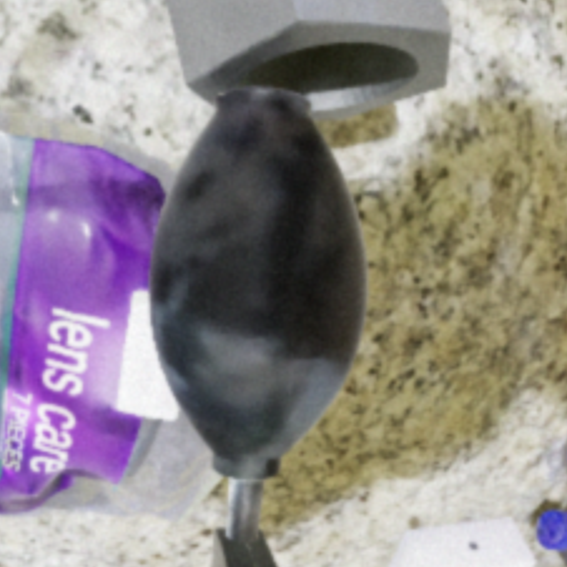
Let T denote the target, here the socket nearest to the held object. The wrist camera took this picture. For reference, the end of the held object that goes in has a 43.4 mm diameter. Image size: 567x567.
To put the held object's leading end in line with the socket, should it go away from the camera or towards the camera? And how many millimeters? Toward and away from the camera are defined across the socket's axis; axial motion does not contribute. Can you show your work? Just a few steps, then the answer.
Leading end at (262,100), socket at (327,81)
Gap along the axis ≈ 5.1 mm
Pushed straight in, it lands at (258,82)
Its miss has a component of 10.3 px towards the camera
Scale that way ≈ 1.4 px/mm
Offset = 10.3 / 1.4 = 7.4 mm
Answer: away, 7.4 mm
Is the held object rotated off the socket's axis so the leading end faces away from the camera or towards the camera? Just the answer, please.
towards
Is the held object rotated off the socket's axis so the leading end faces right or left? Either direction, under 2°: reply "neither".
right
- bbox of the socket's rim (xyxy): [236, 42, 418, 111]
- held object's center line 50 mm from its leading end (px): (259,295)
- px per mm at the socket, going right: 3.8
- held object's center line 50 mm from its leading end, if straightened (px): (299,294)
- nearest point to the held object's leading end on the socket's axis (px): (332,98)
